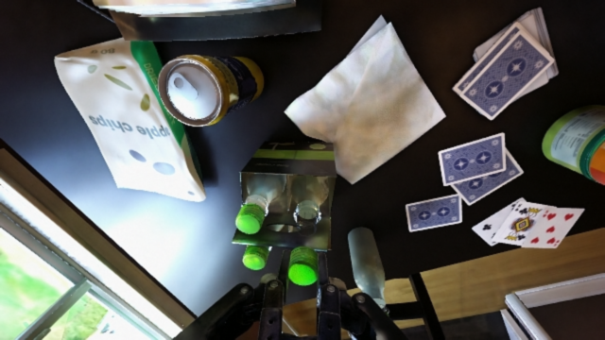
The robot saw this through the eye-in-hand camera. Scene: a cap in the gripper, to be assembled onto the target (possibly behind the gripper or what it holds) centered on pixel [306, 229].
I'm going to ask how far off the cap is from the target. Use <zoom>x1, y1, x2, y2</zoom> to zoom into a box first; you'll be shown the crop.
<zoom>260, 190, 360, 290</zoom>
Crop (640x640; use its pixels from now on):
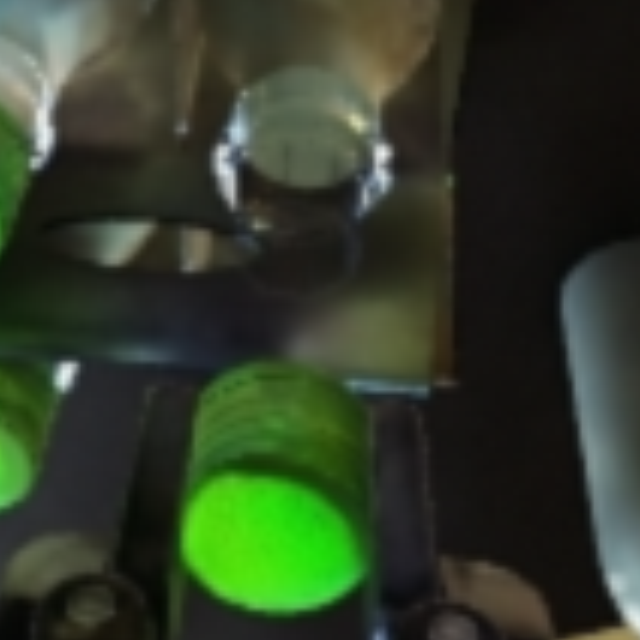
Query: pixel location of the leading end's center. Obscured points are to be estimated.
(281, 437)
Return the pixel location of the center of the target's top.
(295, 250)
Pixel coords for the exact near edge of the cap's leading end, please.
(288, 357)
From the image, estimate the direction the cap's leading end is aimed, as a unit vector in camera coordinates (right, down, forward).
[0.04, -0.33, 0.94]
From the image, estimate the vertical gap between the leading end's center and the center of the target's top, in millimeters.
29.9 mm
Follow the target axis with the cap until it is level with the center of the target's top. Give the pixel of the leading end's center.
(294, 280)
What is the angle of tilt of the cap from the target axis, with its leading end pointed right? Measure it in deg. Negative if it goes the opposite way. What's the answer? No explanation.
-1
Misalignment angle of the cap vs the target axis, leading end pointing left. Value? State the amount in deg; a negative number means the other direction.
1
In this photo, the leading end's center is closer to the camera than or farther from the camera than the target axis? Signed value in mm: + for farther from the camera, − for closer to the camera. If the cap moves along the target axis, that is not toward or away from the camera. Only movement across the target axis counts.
6.0
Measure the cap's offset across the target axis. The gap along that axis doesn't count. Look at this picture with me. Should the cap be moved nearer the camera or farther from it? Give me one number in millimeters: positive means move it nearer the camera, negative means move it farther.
+6.0 mm
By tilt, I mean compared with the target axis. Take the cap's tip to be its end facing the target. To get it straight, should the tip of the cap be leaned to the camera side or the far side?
Lean it 8° to the camera side.
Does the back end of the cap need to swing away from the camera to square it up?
Yes
